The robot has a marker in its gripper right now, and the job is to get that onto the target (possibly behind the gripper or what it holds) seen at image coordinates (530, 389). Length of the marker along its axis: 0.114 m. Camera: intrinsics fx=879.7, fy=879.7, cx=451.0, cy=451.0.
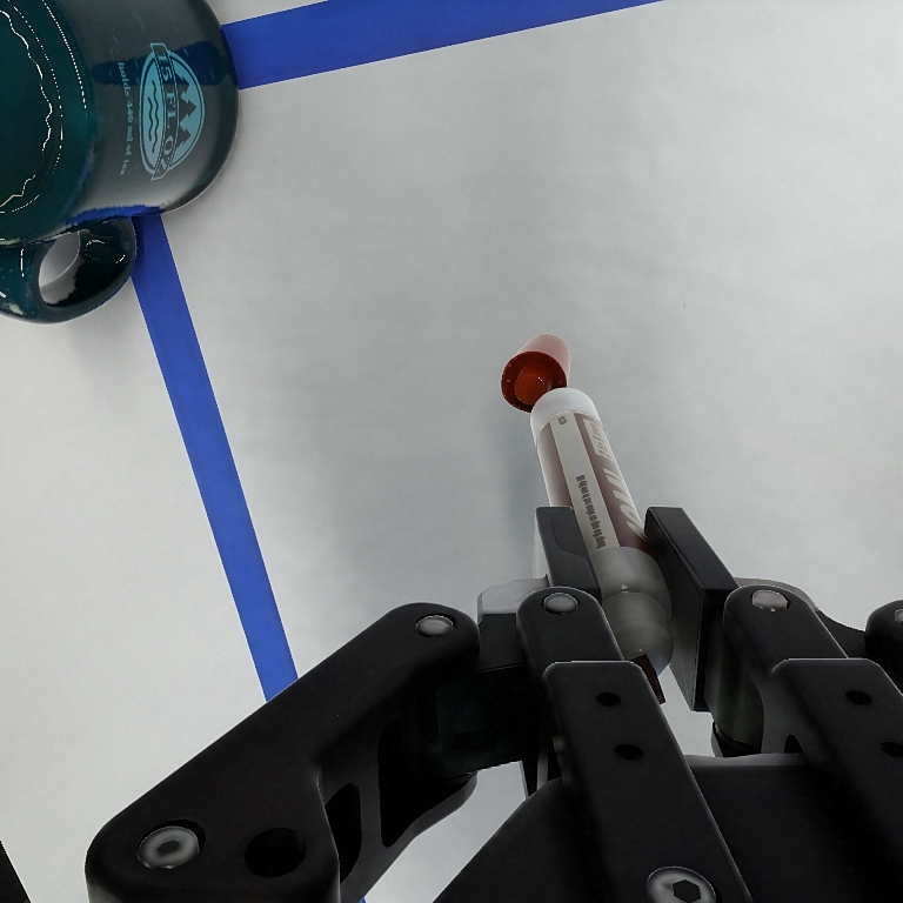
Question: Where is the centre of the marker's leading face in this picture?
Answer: [563, 418]

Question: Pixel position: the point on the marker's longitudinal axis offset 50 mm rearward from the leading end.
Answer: [591, 506]

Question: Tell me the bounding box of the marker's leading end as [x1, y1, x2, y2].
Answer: [530, 387, 596, 448]

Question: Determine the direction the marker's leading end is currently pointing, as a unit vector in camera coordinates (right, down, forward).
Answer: [-0.01, -0.42, 0.91]

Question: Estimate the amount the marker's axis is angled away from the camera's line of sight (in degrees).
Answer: 24°

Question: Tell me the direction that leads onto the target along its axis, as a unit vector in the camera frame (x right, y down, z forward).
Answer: [0.25, -0.40, 0.88]

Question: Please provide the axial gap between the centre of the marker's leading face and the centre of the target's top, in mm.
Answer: 3.4 mm

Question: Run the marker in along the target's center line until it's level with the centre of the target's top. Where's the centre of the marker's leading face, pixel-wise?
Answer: [564, 413]

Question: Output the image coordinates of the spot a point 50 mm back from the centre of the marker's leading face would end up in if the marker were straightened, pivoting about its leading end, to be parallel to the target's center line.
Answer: [532, 502]

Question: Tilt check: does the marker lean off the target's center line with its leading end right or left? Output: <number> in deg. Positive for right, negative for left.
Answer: -14

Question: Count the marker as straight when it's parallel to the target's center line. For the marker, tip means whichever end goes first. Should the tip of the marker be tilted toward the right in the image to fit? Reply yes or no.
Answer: yes

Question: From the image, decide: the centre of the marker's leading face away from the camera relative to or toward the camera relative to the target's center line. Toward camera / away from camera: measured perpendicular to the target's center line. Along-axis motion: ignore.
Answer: Away

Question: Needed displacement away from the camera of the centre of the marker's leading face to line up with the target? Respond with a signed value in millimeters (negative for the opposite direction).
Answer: -2.6
